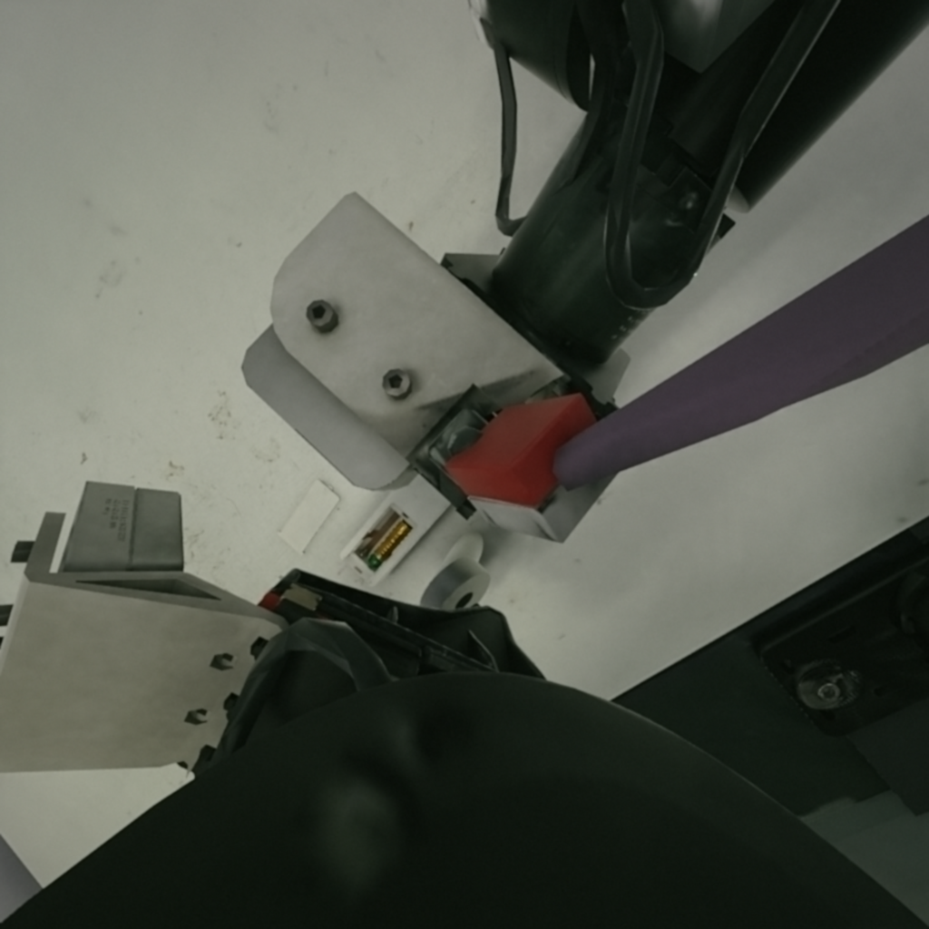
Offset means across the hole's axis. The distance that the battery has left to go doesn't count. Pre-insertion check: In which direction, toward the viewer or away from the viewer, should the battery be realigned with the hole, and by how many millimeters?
Away from the viewer, 9.0 mm
